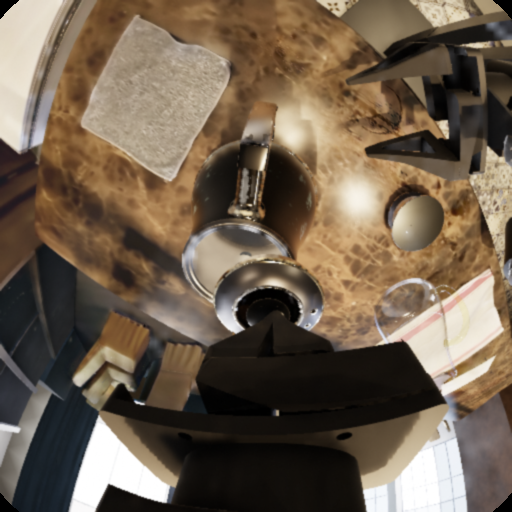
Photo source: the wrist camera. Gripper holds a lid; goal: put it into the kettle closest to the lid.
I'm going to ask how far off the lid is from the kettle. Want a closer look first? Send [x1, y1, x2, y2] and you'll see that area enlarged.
[170, 150, 440, 420]
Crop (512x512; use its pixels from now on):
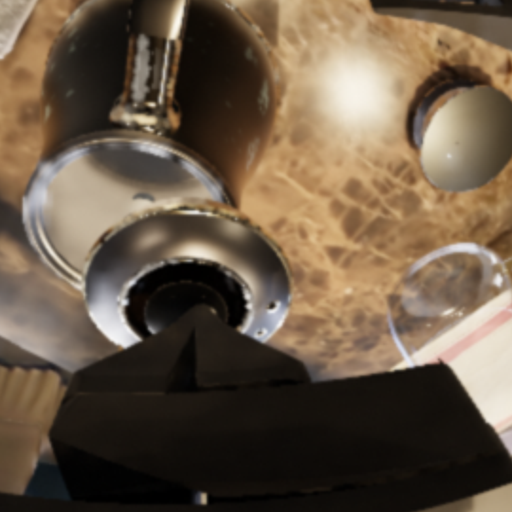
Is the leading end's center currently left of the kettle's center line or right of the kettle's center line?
Right
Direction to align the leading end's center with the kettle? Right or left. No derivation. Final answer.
Left
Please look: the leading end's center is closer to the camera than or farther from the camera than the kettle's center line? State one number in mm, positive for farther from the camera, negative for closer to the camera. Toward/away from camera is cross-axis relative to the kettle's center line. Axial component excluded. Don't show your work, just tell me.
4.2
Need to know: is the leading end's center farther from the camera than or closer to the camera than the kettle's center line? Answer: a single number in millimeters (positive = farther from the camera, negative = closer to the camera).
4.2
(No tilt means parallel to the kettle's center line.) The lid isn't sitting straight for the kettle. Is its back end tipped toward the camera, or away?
Toward
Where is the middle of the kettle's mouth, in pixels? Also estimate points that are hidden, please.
(127, 234)
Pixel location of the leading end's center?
(188, 272)
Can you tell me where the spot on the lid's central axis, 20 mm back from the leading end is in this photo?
(186, 307)
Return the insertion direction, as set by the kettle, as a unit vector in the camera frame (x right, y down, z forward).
[0.09, -0.59, 0.80]
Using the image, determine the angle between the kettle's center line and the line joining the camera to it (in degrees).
42°
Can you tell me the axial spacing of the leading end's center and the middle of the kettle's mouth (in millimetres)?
12.9 mm
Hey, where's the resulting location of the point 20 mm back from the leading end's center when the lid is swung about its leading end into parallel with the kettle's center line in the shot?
(185, 311)
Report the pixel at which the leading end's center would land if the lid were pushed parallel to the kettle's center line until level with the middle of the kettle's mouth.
(189, 251)
